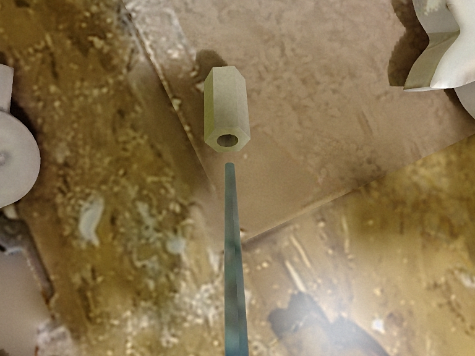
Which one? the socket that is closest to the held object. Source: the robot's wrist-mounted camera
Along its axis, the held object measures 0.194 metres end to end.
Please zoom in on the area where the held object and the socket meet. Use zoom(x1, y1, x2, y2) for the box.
zoom(170, 100, 320, 250)
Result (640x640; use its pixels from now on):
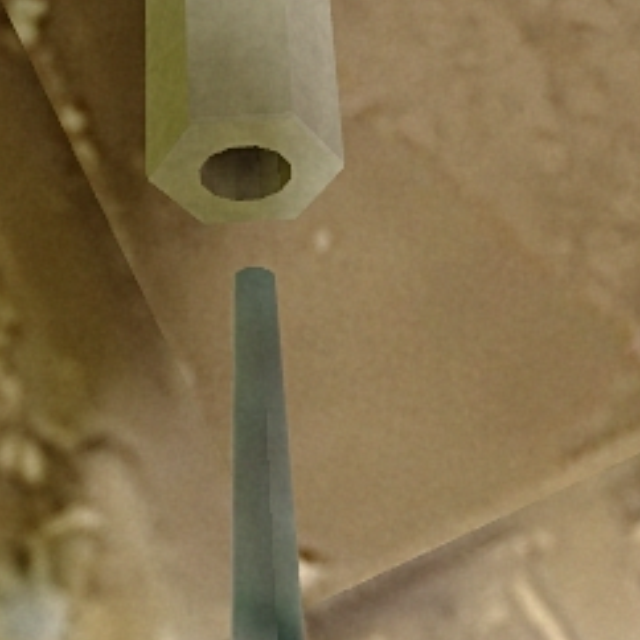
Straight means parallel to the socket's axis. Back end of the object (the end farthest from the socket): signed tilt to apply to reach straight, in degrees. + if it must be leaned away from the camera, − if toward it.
2°
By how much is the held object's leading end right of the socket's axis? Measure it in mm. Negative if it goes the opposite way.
0.3
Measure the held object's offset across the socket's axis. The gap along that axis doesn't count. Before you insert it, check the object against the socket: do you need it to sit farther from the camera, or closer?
Farther
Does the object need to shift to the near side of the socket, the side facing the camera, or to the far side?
far
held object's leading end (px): (253, 278)
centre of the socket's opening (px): (245, 174)
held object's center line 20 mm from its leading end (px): (262, 504)
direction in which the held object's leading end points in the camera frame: [-0.05, -0.85, 0.52]
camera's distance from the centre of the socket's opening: 12.1 cm
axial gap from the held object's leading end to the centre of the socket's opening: 11.9 mm
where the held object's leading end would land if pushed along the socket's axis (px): (248, 160)
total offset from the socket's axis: 2.0 mm
